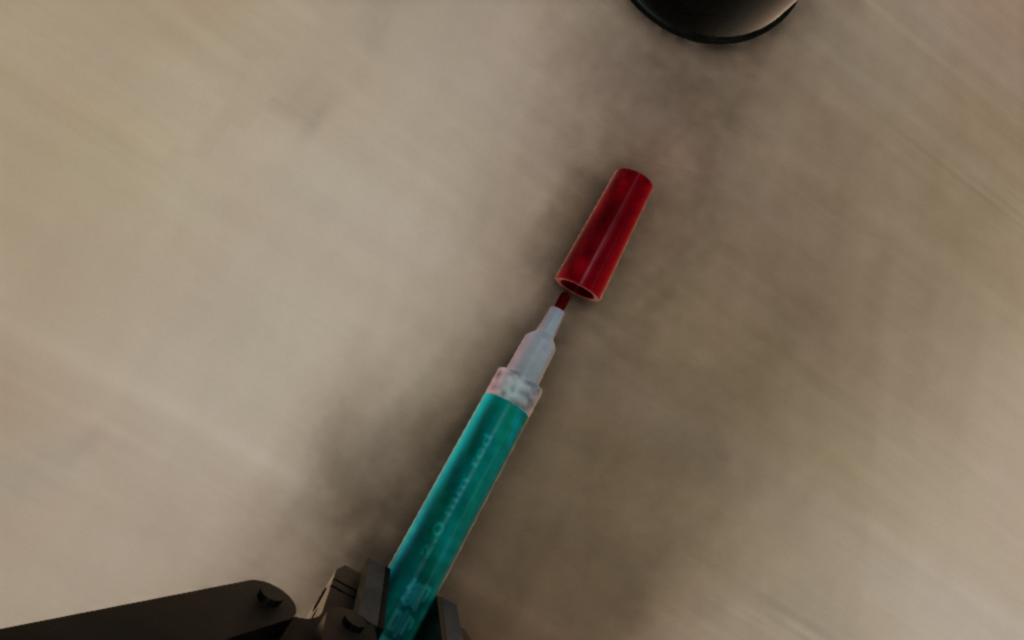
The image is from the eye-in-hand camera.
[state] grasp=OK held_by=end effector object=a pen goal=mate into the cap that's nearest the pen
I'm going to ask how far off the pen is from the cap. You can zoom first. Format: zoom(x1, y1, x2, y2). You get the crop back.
zoom(520, 260, 630, 370)
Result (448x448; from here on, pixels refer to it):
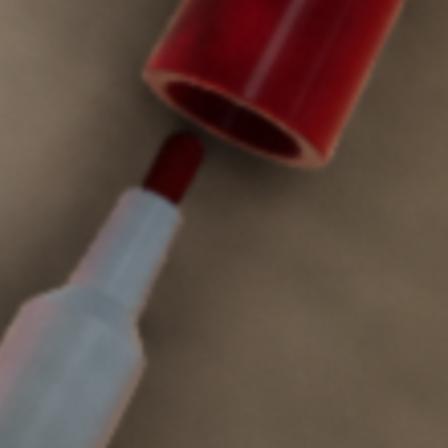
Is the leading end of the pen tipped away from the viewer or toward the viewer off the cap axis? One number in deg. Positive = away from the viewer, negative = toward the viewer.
+12.2
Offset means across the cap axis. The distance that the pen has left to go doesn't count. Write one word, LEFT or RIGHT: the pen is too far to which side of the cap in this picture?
LEFT
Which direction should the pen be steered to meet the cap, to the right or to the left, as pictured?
It should be steered to the right.
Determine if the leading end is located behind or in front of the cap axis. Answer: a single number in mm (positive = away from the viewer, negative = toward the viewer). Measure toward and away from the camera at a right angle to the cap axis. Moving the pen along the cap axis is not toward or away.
+3.5
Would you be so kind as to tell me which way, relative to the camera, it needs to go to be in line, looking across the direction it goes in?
Toward the camera
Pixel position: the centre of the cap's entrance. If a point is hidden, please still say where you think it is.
(233, 120)
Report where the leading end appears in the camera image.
(191, 136)
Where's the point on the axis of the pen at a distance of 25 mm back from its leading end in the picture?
(55, 389)
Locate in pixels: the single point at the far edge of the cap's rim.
(225, 134)
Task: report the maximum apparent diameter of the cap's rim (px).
152 px
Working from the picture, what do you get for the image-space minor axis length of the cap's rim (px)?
33 px
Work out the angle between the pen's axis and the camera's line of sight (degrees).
66.0 degrees
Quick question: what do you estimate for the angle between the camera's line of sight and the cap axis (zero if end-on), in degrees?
77.4 degrees
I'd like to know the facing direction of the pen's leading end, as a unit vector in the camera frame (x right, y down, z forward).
[0.46, -0.82, 0.33]
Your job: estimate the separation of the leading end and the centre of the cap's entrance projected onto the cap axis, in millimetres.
2.0 mm
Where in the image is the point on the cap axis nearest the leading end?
(221, 141)
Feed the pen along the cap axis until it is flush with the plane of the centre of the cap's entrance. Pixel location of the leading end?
(202, 114)
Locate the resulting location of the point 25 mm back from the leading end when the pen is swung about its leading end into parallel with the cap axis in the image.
(52, 402)
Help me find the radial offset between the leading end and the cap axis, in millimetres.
4.3 mm
